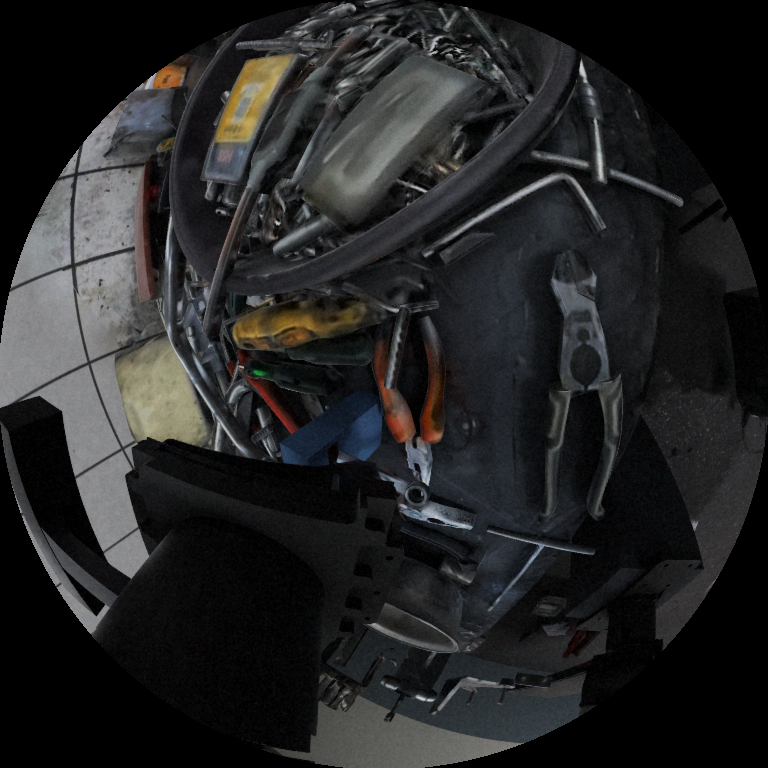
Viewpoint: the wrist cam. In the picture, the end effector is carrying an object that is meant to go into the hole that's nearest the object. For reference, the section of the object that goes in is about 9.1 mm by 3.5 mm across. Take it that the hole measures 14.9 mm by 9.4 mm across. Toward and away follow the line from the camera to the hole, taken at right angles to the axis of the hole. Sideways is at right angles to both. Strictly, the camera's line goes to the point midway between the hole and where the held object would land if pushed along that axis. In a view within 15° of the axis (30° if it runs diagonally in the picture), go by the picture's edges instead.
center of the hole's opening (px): (333, 454)
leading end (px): (339, 455)
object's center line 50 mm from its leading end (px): (405, 488)
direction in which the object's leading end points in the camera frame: [-0.88, -0.33, 0.35]
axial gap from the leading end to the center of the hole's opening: 2.1 mm
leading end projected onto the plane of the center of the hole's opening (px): (336, 454)
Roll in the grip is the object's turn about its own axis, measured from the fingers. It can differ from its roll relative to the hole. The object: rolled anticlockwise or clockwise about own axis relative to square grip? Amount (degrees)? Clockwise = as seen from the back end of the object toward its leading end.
Unclear from this view: probably between 13.0° clockwise and 22.0° anticlockwise. A closer look or another angle would help.
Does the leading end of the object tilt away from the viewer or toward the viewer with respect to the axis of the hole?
toward
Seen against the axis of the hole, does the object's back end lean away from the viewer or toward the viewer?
away
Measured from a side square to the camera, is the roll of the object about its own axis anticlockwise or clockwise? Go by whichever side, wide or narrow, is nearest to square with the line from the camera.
anticlockwise
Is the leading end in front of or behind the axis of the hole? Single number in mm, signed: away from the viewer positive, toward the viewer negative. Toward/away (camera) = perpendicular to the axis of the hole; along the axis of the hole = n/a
4.6
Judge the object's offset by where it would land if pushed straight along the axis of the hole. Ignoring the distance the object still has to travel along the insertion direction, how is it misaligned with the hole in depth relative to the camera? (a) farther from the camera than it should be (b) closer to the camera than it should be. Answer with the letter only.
a
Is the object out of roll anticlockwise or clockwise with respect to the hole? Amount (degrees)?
Unclear from this view: probably between 43.0° clockwise and 7.0° clockwise. I'd look again from closer, or from another side.
